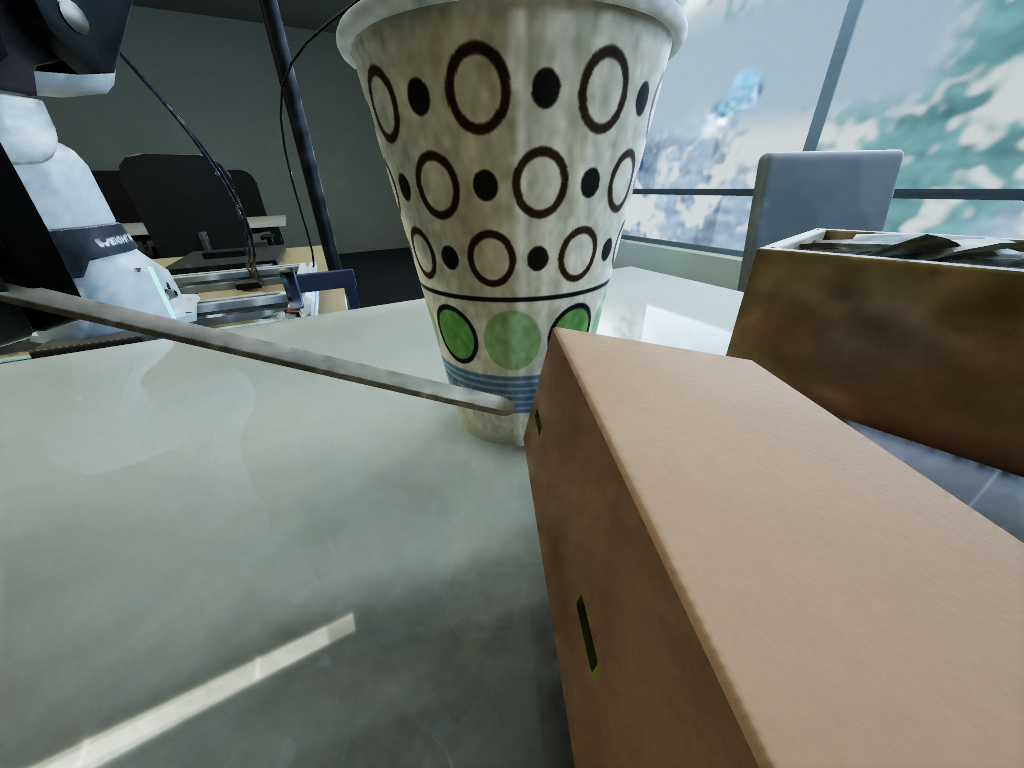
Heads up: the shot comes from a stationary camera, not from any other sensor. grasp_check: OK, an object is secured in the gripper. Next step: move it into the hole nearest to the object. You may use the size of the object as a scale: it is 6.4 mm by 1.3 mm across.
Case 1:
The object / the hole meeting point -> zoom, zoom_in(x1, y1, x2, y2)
zoom_in(350, 340, 590, 580)
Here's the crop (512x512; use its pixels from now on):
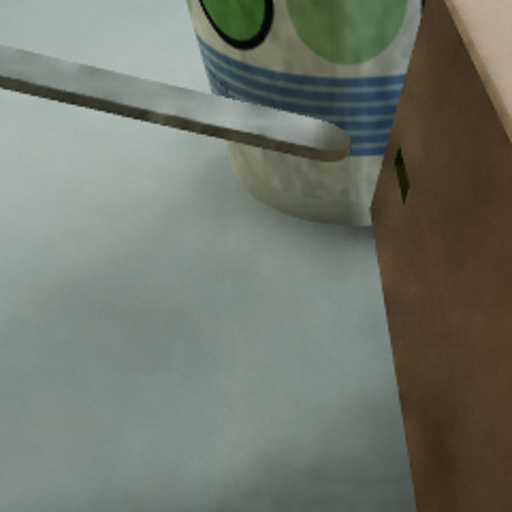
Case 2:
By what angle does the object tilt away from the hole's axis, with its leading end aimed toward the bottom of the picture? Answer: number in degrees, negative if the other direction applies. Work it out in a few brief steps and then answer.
Leading end at (350, 147)
20 mm back along its center line: (137, 97)
If it were straight, that would be at (133, 118)
The difference has a component of 21.6 px toward the top of the picture
At about 11.08 px/mm, that's 21.6 / 11.08 = 1.9 mm
Its rear end leans asin(1.9 / 20) = 5° that way, so its leading end points toward the bottom of the picture
Final answer: 5
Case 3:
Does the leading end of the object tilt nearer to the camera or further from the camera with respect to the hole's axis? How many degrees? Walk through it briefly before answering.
If it were straight, the object would be seen about 80° from end-on
It's seen about 81° from end-on
Its rear end leans 81 - 80 = 1° further from the camera, so its leading end points nearer to the camera
Final answer: Nearer, 1°
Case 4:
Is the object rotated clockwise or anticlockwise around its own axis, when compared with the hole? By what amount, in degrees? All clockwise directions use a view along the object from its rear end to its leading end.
Anticlockwise, 5°
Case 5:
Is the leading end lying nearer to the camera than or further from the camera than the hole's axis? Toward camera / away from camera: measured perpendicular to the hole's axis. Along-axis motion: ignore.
Nearer
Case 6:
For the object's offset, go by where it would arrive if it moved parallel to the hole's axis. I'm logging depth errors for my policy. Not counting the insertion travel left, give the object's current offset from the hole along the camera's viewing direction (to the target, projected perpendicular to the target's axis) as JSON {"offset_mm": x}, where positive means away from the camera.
{"offset_mm": -4.5}
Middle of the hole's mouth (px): (401, 174)
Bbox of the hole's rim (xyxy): [394, 144, 409, 206]
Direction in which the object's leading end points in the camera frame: [0.96, 0.23, 0.13]
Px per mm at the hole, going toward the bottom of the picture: 10.0
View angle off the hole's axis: 76°
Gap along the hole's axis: 6.3 mm
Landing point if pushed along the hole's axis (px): (415, 155)
